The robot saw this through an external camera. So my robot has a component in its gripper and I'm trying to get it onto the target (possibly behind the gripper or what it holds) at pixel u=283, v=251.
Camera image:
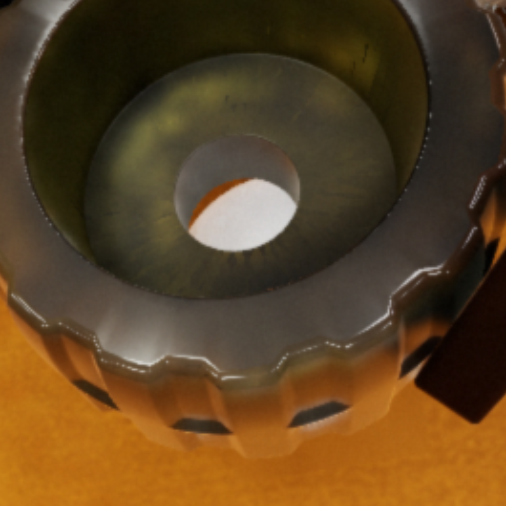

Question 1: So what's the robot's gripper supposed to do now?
Tilt the component's back end 2 degrees nearer to the camera, pivoting on its leading end. Shift the component 4.9 mm to the right. Then guide it straight on.
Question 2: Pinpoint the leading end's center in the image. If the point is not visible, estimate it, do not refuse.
(244, 233)
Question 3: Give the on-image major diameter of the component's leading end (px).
461
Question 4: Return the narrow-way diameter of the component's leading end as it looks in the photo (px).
419
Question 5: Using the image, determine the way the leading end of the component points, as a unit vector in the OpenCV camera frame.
[0.17, 0.25, 0.95]
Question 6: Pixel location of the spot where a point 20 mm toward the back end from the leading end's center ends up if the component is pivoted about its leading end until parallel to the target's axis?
(232, 167)
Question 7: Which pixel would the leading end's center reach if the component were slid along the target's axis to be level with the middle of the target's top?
(248, 254)
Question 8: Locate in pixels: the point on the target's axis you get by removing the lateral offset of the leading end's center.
(281, 228)
